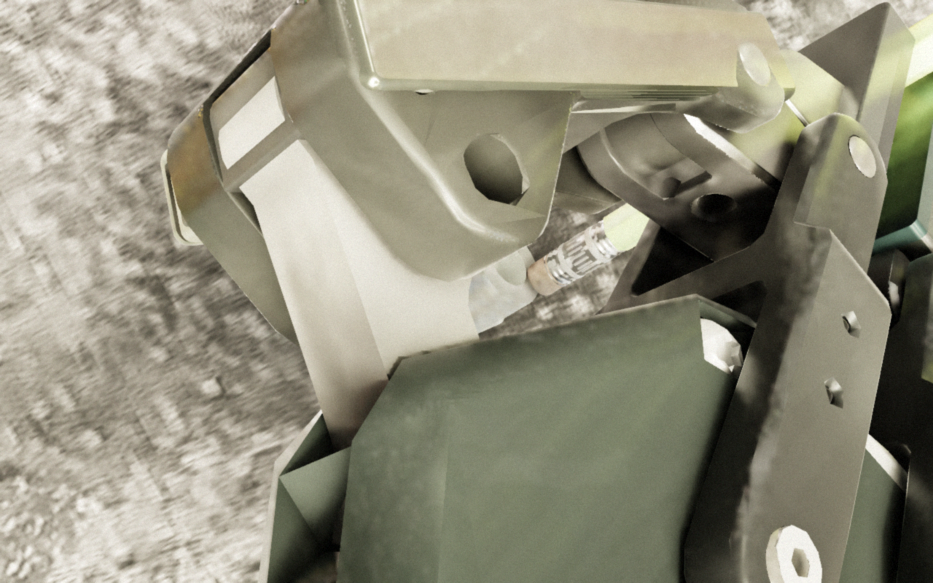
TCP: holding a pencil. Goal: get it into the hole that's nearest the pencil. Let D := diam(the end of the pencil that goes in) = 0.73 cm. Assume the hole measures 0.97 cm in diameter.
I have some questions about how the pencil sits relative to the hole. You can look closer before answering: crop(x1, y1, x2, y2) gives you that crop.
crop(430, 140, 660, 370)
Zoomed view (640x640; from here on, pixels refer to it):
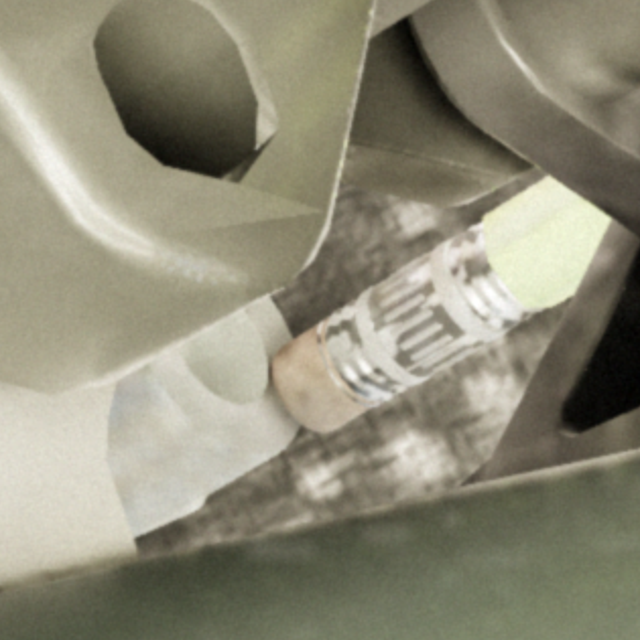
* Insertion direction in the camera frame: [-0.68, 0.43, 0.60]
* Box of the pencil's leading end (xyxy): [268, 347, 335, 435]
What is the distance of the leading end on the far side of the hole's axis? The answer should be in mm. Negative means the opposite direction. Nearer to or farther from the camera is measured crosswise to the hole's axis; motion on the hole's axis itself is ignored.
5
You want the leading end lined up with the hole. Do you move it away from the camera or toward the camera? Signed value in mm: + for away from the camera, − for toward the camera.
-5
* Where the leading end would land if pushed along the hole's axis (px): (297, 394)
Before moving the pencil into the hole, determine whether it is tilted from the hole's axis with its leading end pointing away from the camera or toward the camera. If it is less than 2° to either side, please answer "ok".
ok
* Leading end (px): (302, 391)
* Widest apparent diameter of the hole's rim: 142 px
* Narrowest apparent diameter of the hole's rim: 79 px
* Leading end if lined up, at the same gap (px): (223, 337)
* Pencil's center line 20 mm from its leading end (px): (525, 257)
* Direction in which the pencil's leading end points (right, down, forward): [-0.69, 0.43, 0.58]
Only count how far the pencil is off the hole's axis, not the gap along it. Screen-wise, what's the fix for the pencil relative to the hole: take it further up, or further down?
Take it further up on the screen.
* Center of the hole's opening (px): (218, 340)
